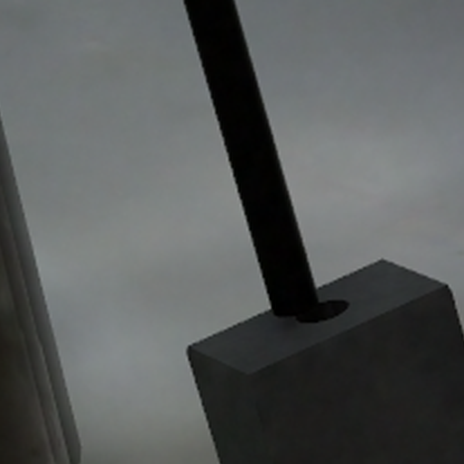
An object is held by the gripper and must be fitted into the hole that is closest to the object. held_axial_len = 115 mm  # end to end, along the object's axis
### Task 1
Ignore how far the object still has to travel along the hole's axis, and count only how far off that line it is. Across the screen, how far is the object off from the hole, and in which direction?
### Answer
2.1 mm to the left

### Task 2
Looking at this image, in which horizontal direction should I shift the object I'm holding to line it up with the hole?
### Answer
To the right.

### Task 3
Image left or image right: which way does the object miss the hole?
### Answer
Image left

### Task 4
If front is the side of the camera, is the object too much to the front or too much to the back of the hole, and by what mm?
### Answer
Too much to the back, 1.6 mm.

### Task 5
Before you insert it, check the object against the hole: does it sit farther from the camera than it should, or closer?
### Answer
Farther
